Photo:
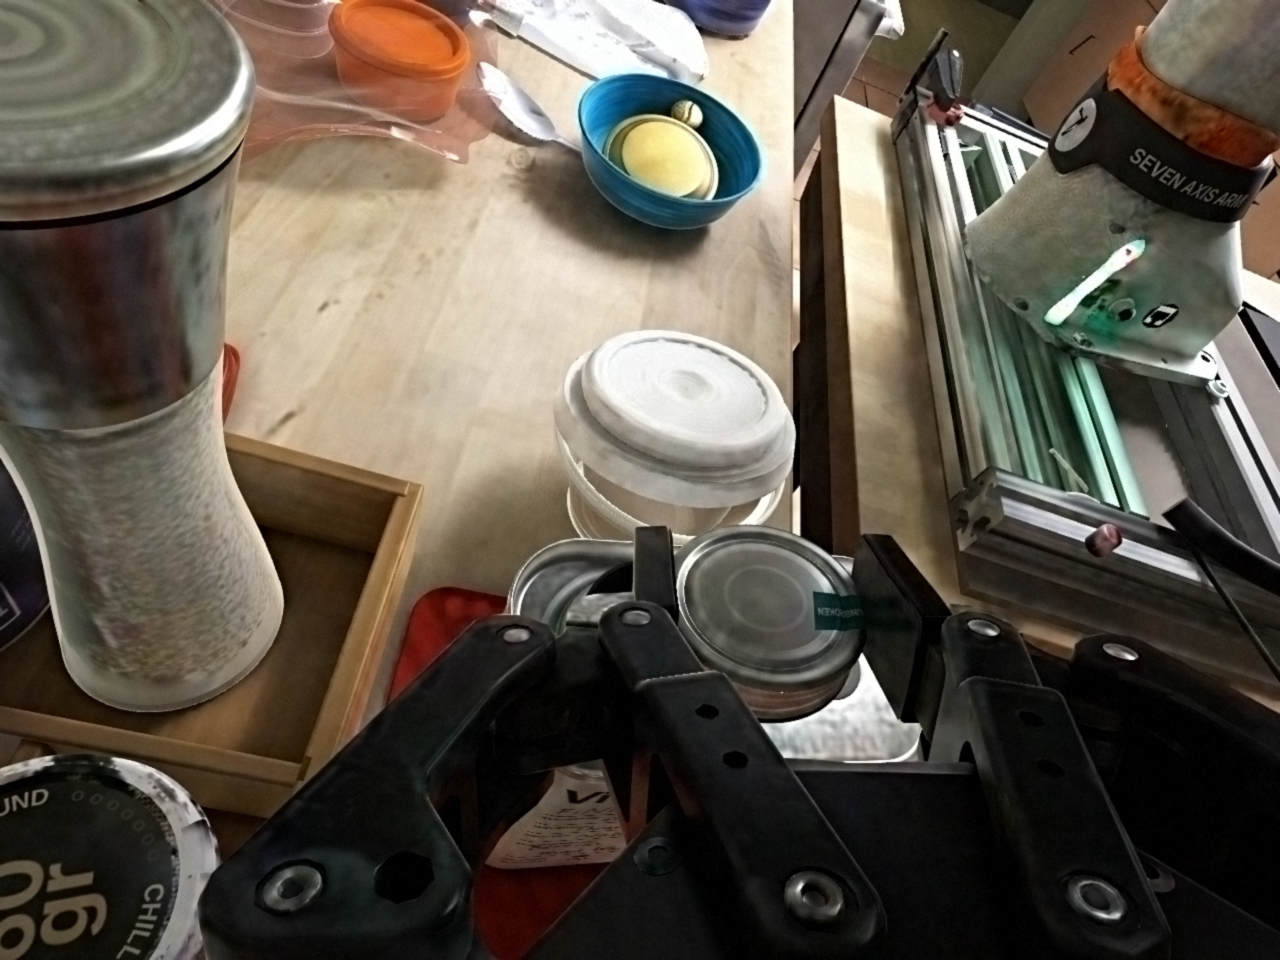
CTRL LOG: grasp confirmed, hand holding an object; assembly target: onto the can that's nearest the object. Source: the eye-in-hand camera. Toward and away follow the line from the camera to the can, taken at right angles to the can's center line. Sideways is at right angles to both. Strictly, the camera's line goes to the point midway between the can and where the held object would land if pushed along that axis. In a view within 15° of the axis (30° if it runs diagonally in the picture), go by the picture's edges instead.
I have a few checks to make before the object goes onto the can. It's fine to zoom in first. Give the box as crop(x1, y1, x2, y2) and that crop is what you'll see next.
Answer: crop(510, 370, 1030, 890)
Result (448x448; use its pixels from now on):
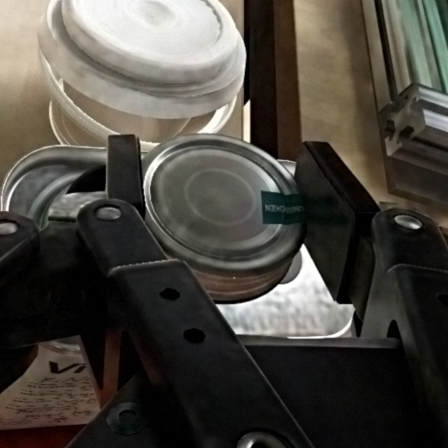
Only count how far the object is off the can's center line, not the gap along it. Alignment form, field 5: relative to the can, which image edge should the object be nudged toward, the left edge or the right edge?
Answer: Left edge
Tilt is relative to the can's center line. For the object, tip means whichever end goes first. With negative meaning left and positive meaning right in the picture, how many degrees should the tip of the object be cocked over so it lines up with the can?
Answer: -16°
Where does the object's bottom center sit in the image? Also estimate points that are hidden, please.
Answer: (209, 227)
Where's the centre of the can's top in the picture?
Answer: (128, 226)
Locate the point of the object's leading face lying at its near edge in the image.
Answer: (161, 283)
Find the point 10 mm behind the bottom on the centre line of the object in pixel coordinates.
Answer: (217, 203)
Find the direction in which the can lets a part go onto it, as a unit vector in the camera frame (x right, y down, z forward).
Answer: [-0.32, 0.57, 0.76]
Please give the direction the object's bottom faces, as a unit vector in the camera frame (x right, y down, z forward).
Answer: [-0.10, 0.73, 0.67]
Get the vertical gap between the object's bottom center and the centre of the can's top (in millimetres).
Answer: 14.9 mm
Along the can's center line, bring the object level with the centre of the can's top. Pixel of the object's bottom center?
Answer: (186, 250)
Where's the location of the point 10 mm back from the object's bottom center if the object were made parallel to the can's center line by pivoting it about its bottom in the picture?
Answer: (227, 210)
